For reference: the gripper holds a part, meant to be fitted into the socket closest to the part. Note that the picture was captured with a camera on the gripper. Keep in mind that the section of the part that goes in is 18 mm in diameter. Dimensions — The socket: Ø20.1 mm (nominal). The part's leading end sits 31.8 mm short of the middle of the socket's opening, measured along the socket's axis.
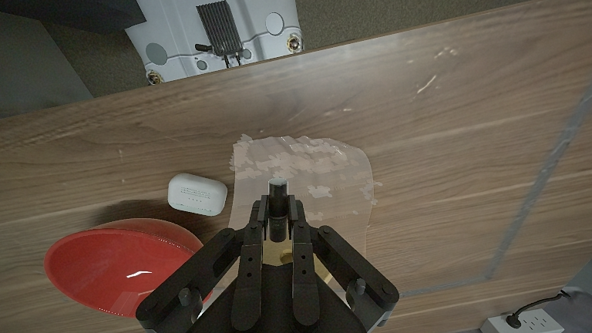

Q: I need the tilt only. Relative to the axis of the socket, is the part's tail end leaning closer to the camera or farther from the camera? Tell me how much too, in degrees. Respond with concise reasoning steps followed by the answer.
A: If it were straight, the part would be seen about 41° from end-on
It's seen about 50° from end-on
Its tail end leans 50 - 41 = 9° farther from the camera, so its leading end points closer to the camera
So: farther, 9°

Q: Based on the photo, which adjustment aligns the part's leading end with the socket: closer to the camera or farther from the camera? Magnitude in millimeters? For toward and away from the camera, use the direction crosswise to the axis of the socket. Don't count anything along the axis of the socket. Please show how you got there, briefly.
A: Leading end at (277, 236), socket at (288, 257)
Gap along the axis ≈ 31.8 mm
Pushed straight in, it lands at (277, 257)
Its miss has a component of 0.5 px closer to the camera
Scale that way ≈ 0.83 px/mm
Offset = 0.5 / 0.83 = 0.6 mm
So: farther, 0.6 mm

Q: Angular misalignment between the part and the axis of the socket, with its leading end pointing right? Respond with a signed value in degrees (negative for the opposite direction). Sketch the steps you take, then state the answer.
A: Leading end at (277, 236)
50 mm back along its center line: (278, 192)
If it were straight, that would be at (279, 197)
The difference has a component of 1.8 px left
At about 1.1 px/mm, that's 1.8 / 1.1 = 1.6 mm
Its tail end leans asin(1.6 / 50) = 2° that way, so its leading end points right
So: 2

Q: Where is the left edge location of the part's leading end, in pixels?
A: (269, 236)

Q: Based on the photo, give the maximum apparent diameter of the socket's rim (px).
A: 18 px

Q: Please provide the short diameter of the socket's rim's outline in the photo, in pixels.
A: 17 px

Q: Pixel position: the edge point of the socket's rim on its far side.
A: (288, 249)

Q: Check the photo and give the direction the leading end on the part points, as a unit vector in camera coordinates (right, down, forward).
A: [-0.04, 0.95, 0.30]
